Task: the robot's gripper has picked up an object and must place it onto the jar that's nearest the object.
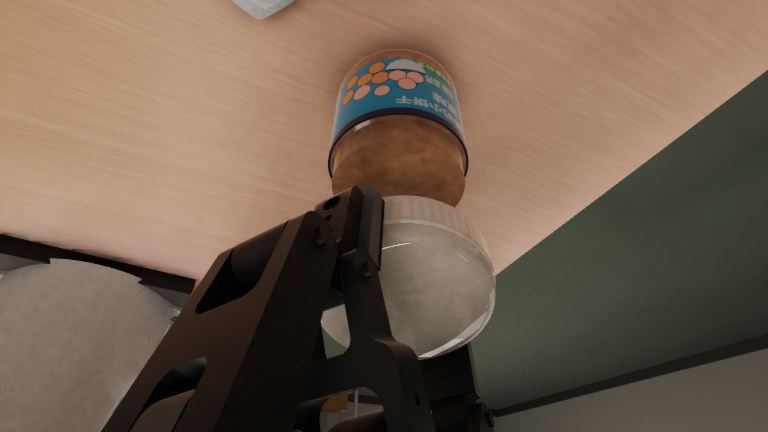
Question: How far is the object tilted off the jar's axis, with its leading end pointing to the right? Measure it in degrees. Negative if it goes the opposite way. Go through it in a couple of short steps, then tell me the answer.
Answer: Leading end at (401, 265)
20 mm back along its center line: (402, 302)
If it were straight, that would be at (402, 311)
The difference has a component of 0.3 px to the right
At about 2.65 px/mm, that's 0.3 / 2.65 = 0.1 mm
Its rear end leans asin(0.1 / 20) = 0° that way
So: 0

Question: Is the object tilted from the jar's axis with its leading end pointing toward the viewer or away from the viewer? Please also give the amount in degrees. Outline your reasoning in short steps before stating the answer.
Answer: If it were straight, the object would be seen about 60° from end-on
It's seen about 44° from end-on
Its rear end leans 60 - 44 = 16° toward the viewer, so its leading end points away from the viewer
So: away, 16 degrees

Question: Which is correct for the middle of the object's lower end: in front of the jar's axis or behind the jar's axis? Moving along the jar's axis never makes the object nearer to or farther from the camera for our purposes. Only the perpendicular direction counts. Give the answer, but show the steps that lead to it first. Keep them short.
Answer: Leading end at (401, 265), jar at (397, 190)
Gap along the axis ≈ 37.6 mm
Pushed straight on, it lands at (400, 196)
Its miss has a component of 6.2 px away from the viewer
Scale that way ≈ 1.39 px/mm
Offset = 6.2 / 1.39 = 4.5 mm
So: behind

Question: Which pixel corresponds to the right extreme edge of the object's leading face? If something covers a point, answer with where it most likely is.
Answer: (486, 264)

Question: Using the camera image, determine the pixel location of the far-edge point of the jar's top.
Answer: (398, 229)

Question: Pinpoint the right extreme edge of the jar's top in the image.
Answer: (465, 189)

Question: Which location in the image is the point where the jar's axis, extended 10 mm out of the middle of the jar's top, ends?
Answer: (398, 207)

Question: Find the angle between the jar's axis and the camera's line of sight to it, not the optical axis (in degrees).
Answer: 48 degrees

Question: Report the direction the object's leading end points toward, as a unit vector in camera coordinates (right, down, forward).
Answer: [0.02, -0.59, 0.81]

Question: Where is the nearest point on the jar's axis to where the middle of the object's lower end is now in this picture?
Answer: (398, 259)
